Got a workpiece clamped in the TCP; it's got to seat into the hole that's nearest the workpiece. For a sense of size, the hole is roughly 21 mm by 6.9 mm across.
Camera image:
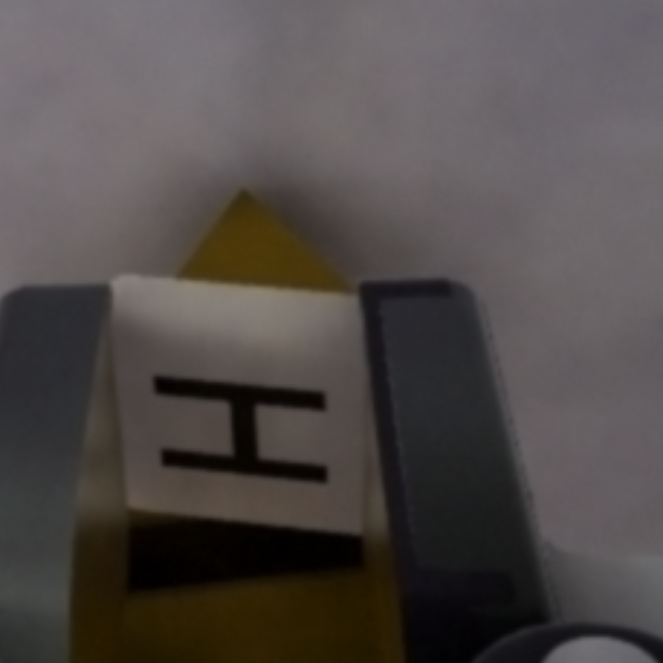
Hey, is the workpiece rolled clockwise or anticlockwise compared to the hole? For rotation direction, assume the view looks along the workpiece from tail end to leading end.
Clockwise

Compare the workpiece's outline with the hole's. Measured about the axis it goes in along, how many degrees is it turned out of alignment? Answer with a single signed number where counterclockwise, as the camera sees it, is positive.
-11 degrees

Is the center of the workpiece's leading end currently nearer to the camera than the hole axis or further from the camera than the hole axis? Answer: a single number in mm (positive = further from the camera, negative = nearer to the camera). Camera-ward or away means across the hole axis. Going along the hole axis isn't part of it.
-0.4

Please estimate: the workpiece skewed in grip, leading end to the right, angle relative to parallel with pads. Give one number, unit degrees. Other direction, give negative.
0

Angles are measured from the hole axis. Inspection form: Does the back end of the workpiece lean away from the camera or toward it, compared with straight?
The back end leans 13° toward the camera.

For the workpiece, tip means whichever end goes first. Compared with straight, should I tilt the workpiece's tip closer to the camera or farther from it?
Closer to the camera.

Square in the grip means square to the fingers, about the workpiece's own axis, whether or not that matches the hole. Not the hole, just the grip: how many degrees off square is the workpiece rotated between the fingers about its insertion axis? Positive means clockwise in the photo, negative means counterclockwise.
10°

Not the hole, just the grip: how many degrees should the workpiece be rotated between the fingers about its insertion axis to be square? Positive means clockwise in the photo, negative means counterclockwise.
-10°

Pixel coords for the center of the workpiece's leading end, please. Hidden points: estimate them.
[256, 502]

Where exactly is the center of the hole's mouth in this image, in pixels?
[261, 544]

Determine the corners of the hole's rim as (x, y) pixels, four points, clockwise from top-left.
[115, 529], [407, 494], [418, 559], [112, 594]

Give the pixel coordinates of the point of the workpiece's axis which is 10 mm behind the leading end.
[250, 403]

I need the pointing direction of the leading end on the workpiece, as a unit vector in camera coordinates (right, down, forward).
[0.09, 0.77, 0.64]

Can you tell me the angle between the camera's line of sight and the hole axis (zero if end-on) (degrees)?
51

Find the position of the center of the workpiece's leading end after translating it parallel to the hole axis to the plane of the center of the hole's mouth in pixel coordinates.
[264, 547]

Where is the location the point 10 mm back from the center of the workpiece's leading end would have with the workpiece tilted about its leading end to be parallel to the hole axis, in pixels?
[234, 383]
